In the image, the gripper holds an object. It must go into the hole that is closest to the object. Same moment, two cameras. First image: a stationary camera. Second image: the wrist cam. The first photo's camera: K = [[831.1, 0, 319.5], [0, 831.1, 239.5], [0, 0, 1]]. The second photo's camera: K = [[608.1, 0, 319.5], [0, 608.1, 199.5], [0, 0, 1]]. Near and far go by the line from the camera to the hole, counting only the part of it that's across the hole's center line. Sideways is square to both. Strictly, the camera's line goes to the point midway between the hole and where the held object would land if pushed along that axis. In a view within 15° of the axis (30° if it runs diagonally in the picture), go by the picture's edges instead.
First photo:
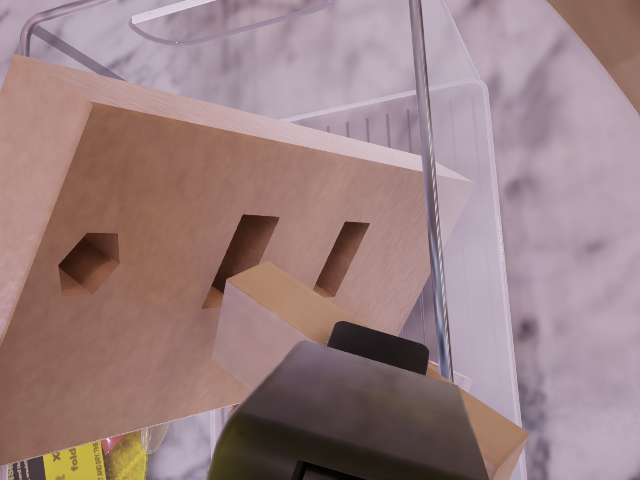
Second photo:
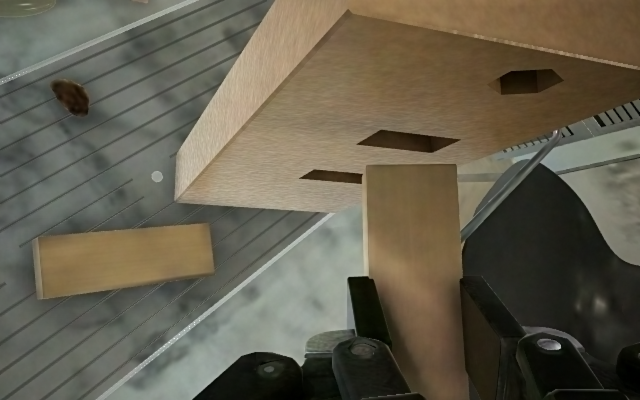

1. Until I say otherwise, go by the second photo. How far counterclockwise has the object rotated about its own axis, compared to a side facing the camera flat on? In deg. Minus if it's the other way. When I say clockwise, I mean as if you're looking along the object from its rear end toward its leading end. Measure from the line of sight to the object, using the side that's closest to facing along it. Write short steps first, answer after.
Across its leading end, its midline runs from x=363, y=170 to x=450, y=170
Square to the camera, that would run from x=363, y=172 to x=452, y=168
So it's rolled about 10° clockwise
Answer: -10
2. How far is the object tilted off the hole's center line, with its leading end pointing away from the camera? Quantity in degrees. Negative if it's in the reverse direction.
0
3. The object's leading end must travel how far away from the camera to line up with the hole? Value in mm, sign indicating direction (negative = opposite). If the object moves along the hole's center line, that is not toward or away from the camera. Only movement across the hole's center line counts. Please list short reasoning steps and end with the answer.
The second photo: leading end at x=407, y=170, hole at x=408, y=142
The first photo: leading end at x=238, y=310, hole at x=241, y=262
Let g be the gap along the axis, d the offset away from the second photo's camera, and s the offset to the right in the second photo
s ≈ -0.4 mm
In the second photo it looks 8.1 mm out along the axis: 0.96 g + 0.27 d = 8.1
In the first photo it looks 10.3 mm across the axis (down is positive): -0.76 d - 0.65 s = 10.3
Solving: g = 12.2 mm, d = -13.2 mm
Answer: +13.2
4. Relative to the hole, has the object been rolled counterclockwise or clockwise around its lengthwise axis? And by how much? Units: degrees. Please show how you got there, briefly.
Across its leading end, its midline runs from x=363, y=170 to x=450, y=170
Matched to the hole, that would run from x=367, y=166 to x=444, y=173
So it's rolled about 20° counterclockwise
Answer: counterclockwise, 20°
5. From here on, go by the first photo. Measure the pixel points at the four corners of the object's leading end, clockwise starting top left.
x=225, y=278, x=267, y=259, x=250, y=338, x=210, y=360
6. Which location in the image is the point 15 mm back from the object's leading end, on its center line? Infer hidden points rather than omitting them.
x=282, y=341
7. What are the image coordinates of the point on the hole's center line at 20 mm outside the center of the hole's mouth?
x=297, y=299
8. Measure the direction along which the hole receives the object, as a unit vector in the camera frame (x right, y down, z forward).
[-0.76, -0.47, 0.45]
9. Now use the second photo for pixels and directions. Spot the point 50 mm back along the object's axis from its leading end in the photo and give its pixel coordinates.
x=414, y=348
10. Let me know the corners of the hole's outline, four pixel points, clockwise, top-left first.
x=355, y=144, x=380, y=129, x=461, y=139, x=431, y=153
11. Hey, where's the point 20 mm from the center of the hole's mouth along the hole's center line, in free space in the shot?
x=409, y=205
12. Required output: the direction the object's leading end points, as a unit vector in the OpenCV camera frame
[-0.01, -0.98, 0.19]
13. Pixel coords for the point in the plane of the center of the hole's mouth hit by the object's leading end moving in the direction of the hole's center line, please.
x=406, y=129
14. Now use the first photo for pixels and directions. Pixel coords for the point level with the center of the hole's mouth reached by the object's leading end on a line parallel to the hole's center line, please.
x=205, y=286
